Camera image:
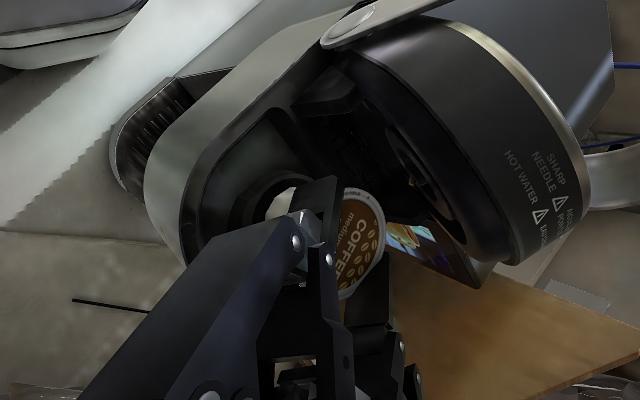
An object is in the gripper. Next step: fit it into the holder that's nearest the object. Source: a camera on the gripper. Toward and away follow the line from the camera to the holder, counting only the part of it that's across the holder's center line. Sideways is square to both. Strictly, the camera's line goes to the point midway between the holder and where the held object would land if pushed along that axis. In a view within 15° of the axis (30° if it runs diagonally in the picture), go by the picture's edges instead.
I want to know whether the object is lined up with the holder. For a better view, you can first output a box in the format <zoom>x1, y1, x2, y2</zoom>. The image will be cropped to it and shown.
<zoom>230, 160, 380, 310</zoom>
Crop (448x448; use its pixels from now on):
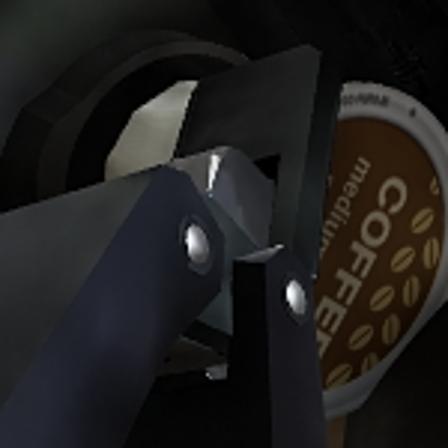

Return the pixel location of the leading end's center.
[192, 180]

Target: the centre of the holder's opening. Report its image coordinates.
[180, 177]

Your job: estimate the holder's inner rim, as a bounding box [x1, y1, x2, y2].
[64, 54, 283, 295]

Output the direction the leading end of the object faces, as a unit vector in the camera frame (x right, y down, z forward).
[-0.55, -0.21, 0.81]

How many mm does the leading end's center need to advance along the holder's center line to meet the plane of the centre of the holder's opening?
4.1 mm

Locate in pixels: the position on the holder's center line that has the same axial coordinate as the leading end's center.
[191, 183]

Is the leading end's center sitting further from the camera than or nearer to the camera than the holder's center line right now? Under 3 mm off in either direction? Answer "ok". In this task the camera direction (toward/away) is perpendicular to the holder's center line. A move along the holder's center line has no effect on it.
ok

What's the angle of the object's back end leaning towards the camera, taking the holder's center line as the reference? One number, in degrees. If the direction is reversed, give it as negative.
+1
